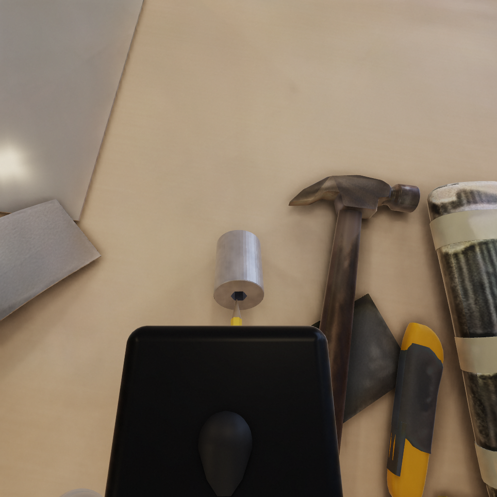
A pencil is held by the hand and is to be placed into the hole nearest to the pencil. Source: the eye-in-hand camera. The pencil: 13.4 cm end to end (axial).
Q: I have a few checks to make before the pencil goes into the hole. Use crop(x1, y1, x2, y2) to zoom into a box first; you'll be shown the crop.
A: crop(200, 260, 300, 360)
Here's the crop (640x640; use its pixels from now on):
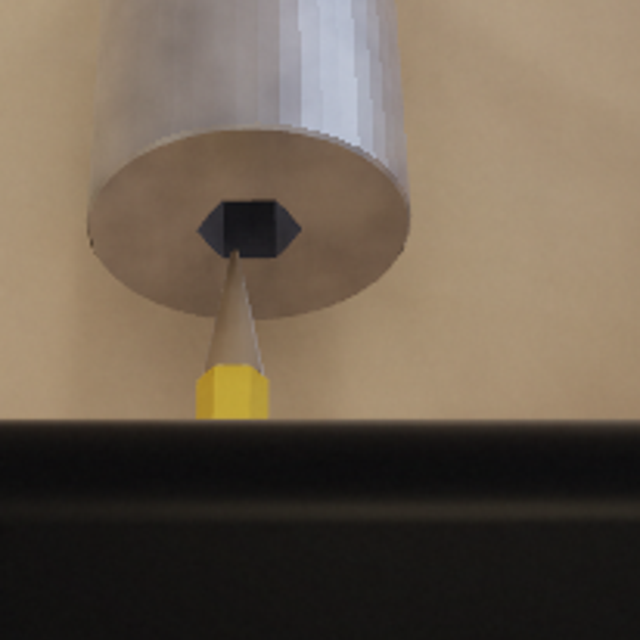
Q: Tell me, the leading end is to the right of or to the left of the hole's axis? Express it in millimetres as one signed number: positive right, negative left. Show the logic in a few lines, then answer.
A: Leading end at (234, 251), hole at (249, 229)
Gap along the axis ≈ 3.4 mm
Pushed straight in, it lands at (234, 228)
Its miss has a component of 14.6 px left
Scale that way ≈ 8.68 px/mm
Offset = 14.6 / 8.68 = 1.7 mm
So: -1.7
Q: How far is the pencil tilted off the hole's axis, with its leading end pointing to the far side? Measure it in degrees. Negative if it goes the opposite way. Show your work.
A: Leading end at (234, 251)
10 mm back along its center line: (233, 330)
If it were straight, that would be at (234, 326)
The difference has a component of 4.4 px to the far side
At about 5.1 px/mm, that's 4.4 / 5.1 = 0.9 mm
Its tail end leans asin(0.9 / 10) = 5° that way, so its leading end points to the near side
So: -5
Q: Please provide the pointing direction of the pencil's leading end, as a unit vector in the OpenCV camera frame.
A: [-0.01, -0.77, 0.64]
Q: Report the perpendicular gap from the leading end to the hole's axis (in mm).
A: 1.7
